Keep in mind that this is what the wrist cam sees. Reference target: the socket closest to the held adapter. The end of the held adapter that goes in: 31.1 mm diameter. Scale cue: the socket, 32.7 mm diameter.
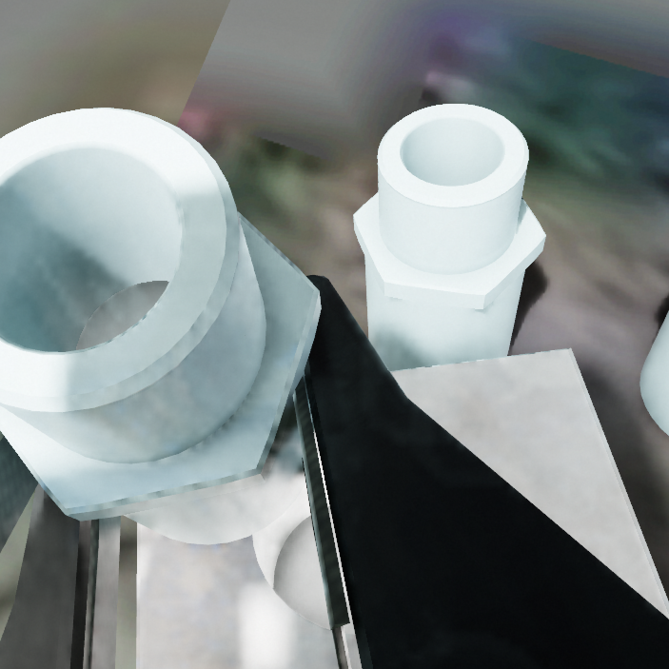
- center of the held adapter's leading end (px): (207, 430)
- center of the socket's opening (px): (354, 526)
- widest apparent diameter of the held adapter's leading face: 220 px
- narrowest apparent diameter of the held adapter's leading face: 212 px
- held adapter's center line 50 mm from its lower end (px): (110, 298)
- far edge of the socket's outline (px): (327, 435)
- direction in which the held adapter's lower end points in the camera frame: [0.20, 0.39, 0.90]
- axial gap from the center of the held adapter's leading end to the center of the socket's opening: 26.1 mm
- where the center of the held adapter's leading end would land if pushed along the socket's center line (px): (235, 501)
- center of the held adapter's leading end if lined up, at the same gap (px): (347, 455)
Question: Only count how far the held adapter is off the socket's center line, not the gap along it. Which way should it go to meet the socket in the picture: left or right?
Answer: Right
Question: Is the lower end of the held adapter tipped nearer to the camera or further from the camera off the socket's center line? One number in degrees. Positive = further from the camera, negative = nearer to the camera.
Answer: 14
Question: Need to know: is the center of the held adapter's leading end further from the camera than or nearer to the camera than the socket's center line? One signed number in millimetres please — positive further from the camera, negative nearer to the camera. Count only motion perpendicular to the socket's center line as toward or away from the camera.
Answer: 8.5
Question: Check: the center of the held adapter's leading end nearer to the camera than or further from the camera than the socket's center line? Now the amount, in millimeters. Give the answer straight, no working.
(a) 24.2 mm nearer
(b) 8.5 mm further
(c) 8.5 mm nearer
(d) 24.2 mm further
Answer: b
